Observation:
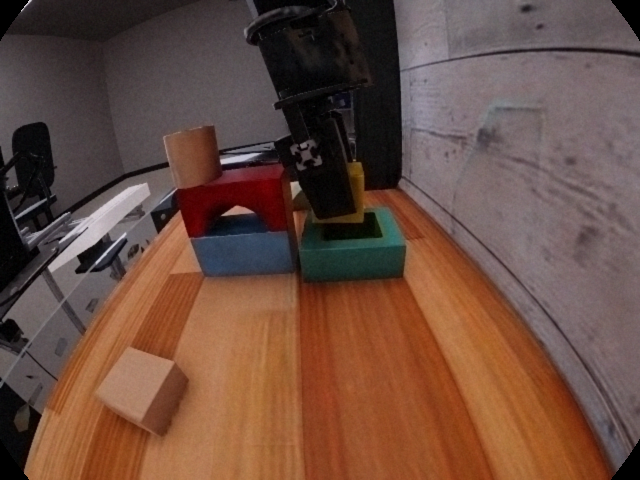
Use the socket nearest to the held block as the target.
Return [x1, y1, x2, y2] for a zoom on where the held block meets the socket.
[260, 140, 410, 290]
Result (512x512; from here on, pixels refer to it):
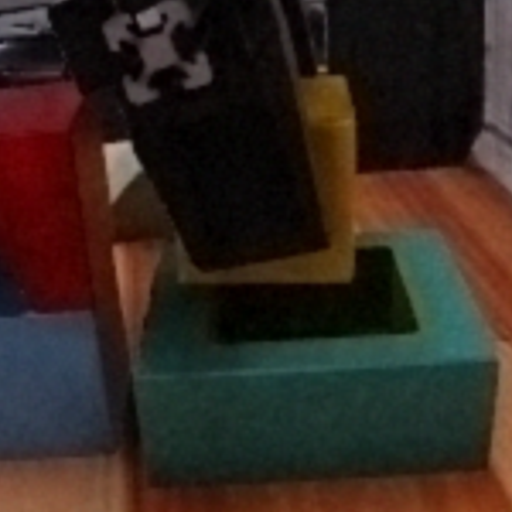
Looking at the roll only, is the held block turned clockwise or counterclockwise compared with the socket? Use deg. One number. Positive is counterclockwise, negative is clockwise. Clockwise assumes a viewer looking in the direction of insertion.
-3
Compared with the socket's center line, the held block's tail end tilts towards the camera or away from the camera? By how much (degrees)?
1 deg towards
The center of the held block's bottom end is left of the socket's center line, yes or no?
Yes
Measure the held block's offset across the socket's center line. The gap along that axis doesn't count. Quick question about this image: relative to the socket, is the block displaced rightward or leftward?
It's displaced leftward.
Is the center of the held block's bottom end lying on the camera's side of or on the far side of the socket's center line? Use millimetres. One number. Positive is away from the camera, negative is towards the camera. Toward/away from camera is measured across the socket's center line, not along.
+10.9
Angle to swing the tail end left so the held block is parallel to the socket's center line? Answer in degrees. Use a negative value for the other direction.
+2
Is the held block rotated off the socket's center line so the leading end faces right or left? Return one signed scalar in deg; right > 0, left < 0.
-2
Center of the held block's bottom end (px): (267, 250)
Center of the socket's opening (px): (307, 290)
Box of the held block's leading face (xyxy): [178, 218, 353, 287]
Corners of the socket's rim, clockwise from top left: (212, 255), (390, 246), (421, 333), (205, 344)
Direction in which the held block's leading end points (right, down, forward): [0.06, 0.86, 0.51]
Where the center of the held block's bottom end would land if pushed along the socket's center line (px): (268, 265)
